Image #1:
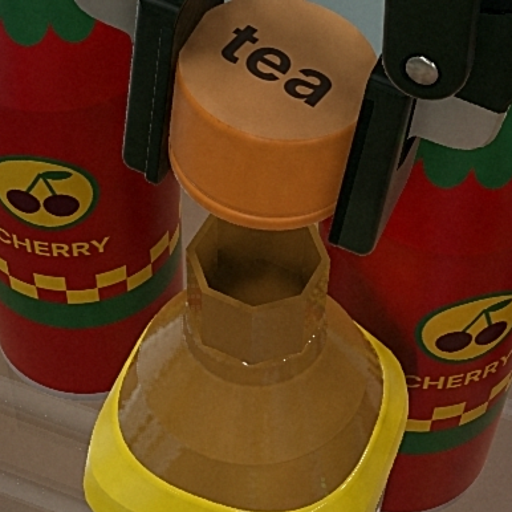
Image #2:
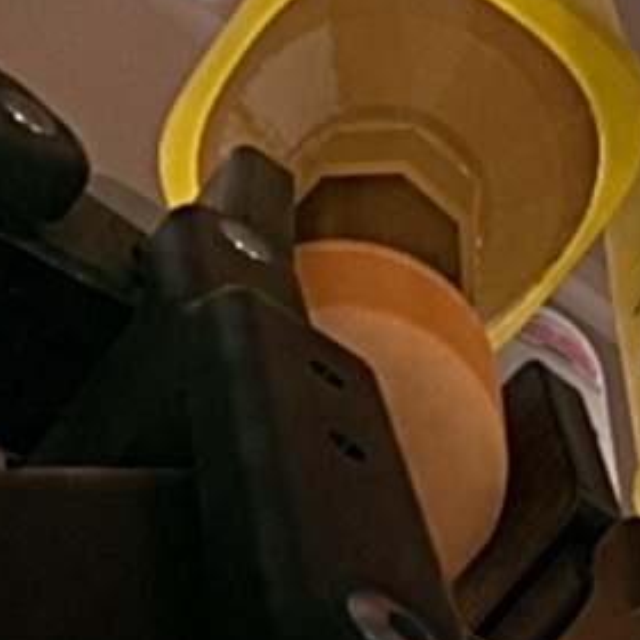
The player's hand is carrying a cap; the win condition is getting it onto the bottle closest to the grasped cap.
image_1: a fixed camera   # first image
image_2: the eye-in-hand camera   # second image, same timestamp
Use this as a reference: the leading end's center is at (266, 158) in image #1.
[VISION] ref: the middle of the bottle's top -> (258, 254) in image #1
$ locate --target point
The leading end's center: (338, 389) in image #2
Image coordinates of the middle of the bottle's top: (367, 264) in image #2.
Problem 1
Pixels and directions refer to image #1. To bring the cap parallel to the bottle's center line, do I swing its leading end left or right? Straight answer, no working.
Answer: right
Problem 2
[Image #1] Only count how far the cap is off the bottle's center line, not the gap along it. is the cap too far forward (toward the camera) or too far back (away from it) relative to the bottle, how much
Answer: too far forward, 3.7 mm
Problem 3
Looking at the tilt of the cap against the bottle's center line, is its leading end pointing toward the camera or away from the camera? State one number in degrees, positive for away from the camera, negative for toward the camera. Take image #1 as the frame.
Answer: -1.2
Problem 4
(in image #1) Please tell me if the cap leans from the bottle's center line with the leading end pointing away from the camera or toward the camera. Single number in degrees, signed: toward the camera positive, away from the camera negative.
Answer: 1.2
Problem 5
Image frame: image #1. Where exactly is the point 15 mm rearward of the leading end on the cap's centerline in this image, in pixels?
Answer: (276, 91)
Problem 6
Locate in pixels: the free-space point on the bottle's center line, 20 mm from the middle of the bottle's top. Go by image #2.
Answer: (352, 319)
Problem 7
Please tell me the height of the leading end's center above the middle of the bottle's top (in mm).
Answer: 30.5 mm
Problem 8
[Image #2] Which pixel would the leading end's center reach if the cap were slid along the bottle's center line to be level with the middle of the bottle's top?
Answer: (363, 295)
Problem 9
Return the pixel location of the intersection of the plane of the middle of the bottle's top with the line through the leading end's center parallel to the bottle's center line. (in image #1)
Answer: (261, 270)
